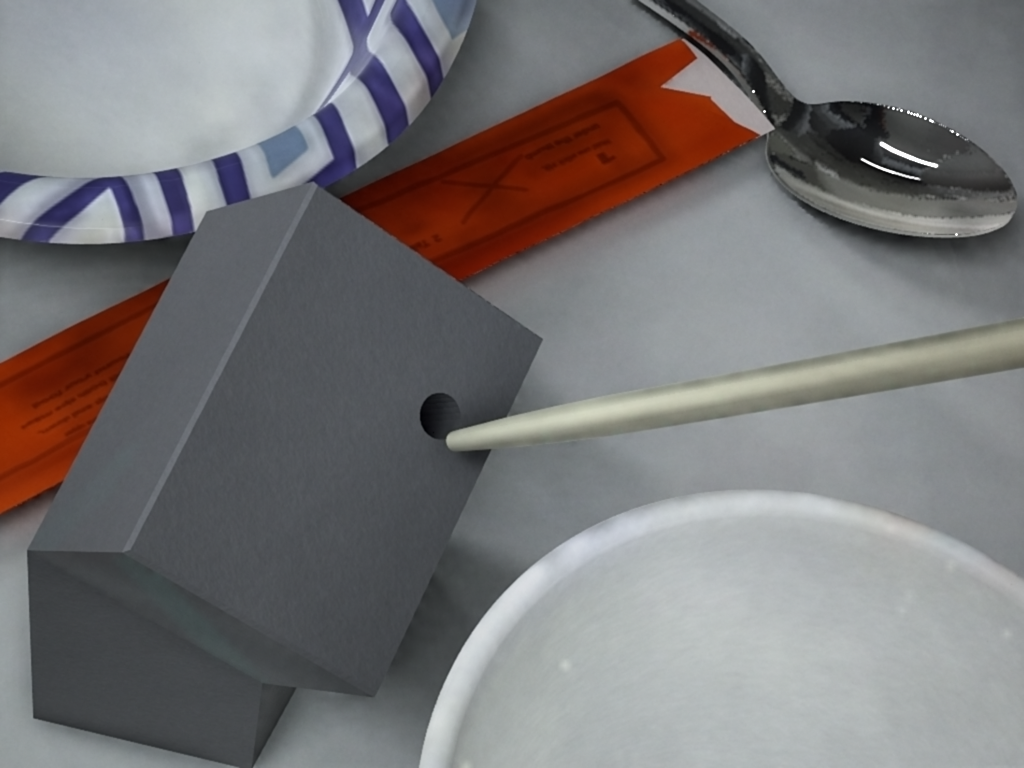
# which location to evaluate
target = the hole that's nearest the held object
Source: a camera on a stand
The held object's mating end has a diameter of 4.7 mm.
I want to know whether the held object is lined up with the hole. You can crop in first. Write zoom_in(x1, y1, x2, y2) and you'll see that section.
zoom_in(380, 300, 570, 490)
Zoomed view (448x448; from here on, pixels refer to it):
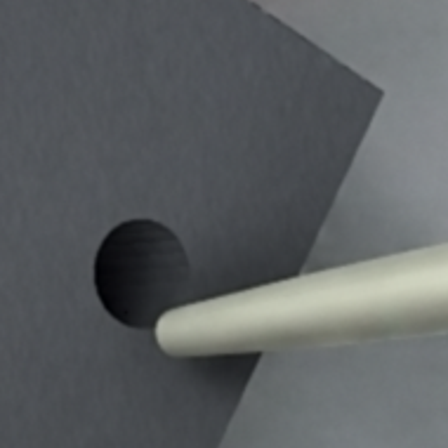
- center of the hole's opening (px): (141, 273)
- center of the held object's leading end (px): (171, 334)
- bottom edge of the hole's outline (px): (145, 329)
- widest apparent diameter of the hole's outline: 111 px
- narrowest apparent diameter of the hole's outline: 96 px
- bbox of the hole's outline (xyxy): [93, 218, 190, 329]
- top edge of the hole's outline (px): (137, 218)
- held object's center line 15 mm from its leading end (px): (324, 306)
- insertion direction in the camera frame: [-0.52, 0.05, 0.85]
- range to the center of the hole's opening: 33.2 cm
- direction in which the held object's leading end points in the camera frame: [-0.59, 0.13, 0.80]
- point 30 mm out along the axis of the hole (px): (412, 251)
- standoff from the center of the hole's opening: 5.1 mm
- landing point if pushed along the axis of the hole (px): (128, 337)
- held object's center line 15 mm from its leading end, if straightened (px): (304, 326)
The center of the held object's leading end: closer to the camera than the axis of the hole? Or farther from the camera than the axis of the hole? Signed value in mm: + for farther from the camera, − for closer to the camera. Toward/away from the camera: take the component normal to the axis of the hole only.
-1.2
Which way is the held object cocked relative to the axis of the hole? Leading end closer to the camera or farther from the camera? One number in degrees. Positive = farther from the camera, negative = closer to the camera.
-5.5
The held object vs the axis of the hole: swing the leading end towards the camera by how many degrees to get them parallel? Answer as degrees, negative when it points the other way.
-5.5
